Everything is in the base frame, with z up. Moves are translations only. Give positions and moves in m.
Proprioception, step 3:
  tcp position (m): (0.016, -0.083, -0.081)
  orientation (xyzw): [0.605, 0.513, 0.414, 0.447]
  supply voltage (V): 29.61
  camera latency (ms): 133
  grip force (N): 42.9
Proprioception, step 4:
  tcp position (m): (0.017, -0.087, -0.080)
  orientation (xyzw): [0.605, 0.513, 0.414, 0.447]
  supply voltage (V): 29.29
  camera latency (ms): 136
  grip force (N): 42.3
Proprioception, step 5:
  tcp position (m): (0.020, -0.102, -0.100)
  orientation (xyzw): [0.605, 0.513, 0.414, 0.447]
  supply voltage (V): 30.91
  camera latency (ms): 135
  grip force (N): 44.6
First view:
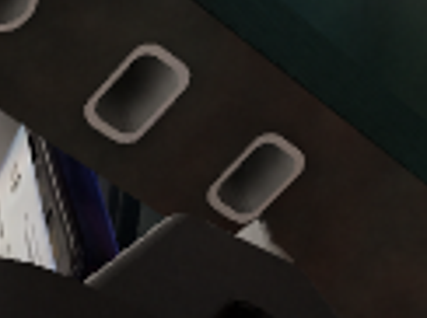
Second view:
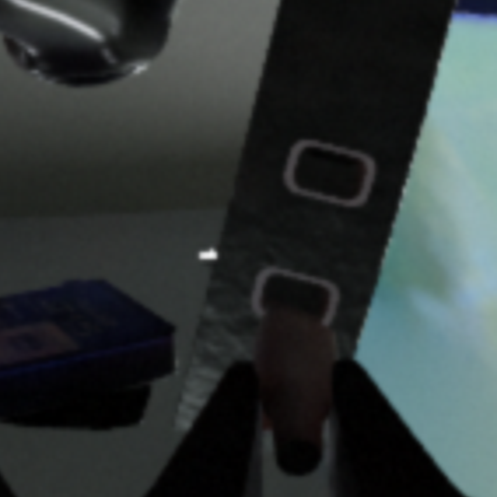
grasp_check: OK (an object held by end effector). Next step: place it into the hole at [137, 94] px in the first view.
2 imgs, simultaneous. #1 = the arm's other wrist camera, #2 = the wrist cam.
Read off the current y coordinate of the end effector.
-0.102
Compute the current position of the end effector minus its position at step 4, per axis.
(0.003, -0.015, -0.020)
